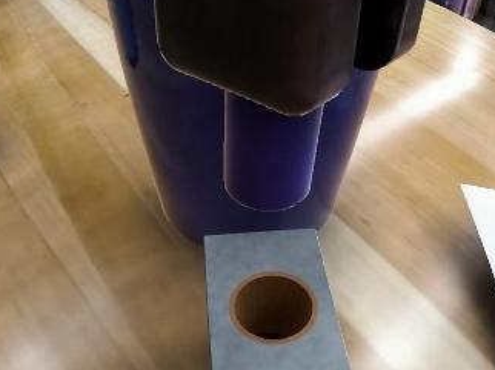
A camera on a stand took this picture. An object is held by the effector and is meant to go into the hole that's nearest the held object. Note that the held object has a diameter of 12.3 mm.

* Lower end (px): (267, 184)
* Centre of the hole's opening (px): (273, 306)
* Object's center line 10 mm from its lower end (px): (272, 126)
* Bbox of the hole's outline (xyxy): [234, 275, 312, 339]
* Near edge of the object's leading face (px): (265, 213)
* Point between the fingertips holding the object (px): (294, 57)
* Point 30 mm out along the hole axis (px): (281, 180)
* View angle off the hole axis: 36°
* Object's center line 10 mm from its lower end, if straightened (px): (270, 126)
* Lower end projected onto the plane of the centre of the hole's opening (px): (263, 302)
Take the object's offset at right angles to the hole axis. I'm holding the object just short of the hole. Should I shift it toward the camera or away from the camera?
I should shift it toward the camera.
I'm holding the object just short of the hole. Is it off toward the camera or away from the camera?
It's off away from the camera.
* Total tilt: 1°
